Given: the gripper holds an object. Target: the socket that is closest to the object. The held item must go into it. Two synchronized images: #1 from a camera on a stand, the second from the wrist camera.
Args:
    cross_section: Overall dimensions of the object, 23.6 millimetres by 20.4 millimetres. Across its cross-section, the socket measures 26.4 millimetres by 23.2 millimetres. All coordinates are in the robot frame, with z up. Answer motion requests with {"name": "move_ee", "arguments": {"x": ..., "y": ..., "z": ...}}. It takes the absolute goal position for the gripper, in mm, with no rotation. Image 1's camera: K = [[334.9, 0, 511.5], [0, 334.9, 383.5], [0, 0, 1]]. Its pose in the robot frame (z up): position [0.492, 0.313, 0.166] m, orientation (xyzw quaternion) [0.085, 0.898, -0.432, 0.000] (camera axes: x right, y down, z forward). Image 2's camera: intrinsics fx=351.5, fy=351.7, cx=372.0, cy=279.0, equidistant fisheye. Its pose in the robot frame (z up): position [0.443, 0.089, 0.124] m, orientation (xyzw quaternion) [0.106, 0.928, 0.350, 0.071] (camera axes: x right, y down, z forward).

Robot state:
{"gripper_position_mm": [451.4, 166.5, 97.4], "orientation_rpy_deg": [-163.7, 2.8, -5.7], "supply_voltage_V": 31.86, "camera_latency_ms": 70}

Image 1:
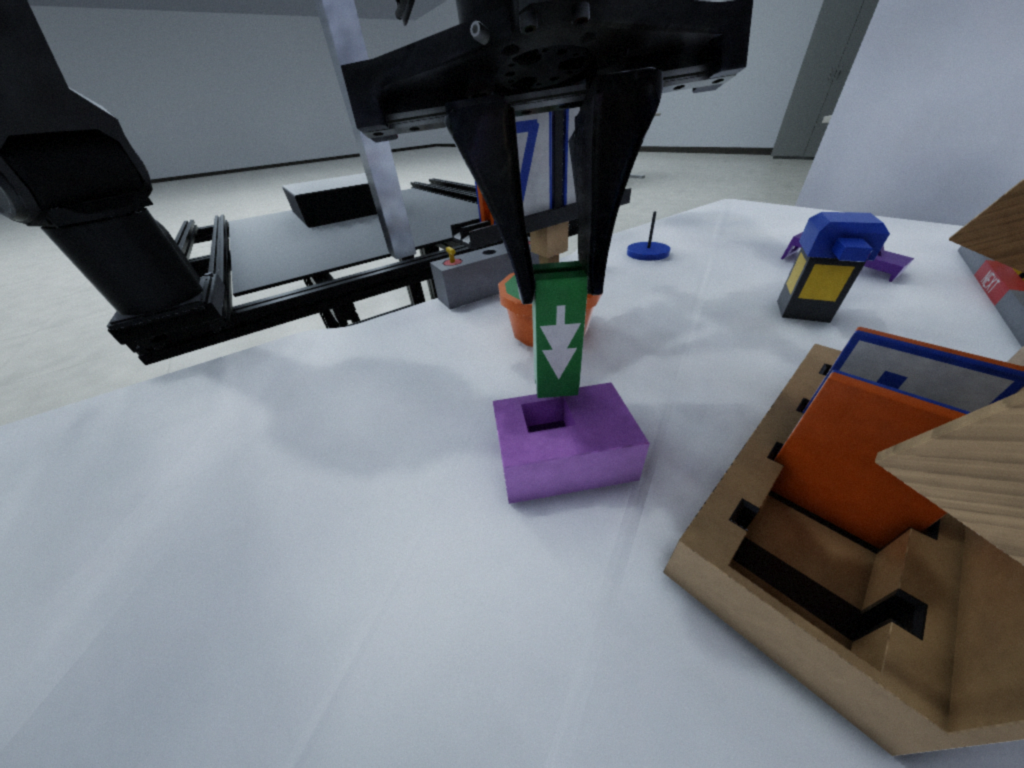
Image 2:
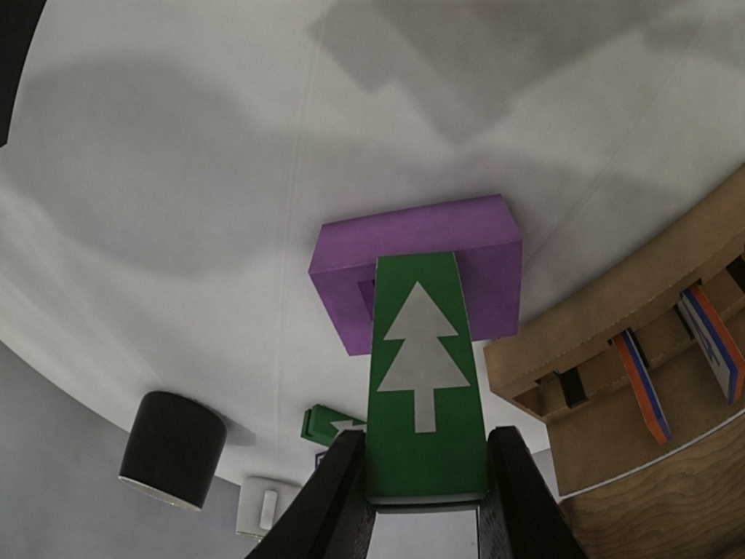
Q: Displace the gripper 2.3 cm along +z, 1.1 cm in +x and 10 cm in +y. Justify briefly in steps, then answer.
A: Now at [451.4, 166.5, 97.4]
Move by [11.0, 100.0, 23.0]
x: 451.4 + 11.0 = 462.4
y: 166.5 + 100.0 = 266.5
z: 97.4 + 23.0 = 120.4
Final answer: {"name": "move_ee", "arguments": {"x": 462.4, "y": 266.5, "z": 120.4}}

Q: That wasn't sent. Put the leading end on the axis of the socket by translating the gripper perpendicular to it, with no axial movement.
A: {"name": "move_ee", "arguments": {"x": 460.1, "y": 181.9, "z": 97.4}}
